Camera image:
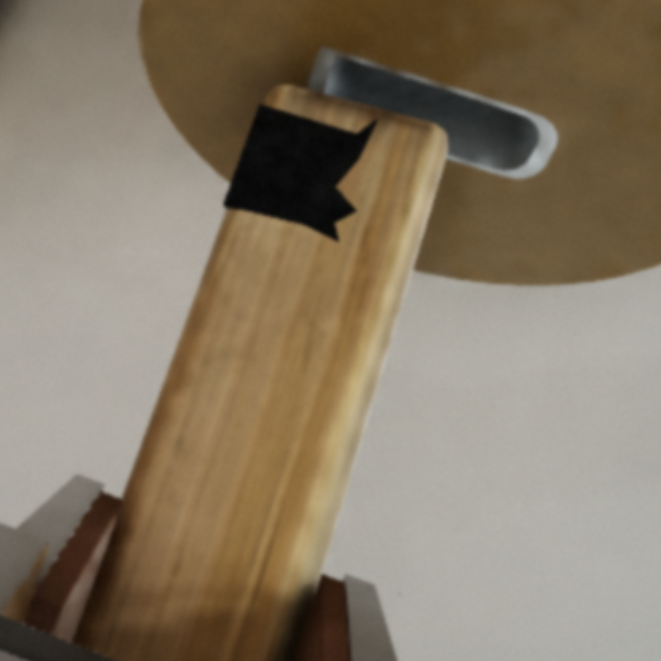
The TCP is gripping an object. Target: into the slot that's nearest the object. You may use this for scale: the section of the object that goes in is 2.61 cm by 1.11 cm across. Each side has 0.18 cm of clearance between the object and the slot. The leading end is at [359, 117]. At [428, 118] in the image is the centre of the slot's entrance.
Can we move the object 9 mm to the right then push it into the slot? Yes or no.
No. Swing the object's rear end 6° toward the viewer, pivoting on its leading end. Turn it 5° clockwise, as seen from its rear end. Then make that move, and guide it straight in.
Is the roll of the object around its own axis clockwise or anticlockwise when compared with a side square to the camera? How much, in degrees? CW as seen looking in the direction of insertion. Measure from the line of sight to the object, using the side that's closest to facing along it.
Anticlockwise, 5°
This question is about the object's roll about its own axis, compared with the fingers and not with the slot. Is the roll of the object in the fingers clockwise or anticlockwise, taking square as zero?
Anticlockwise
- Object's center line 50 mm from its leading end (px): [249, 449]
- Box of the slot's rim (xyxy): [322, 56, 539, 170]
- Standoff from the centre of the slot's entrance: 2 mm
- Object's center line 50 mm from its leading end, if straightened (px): [252, 436]
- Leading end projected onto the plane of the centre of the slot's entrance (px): [363, 103]
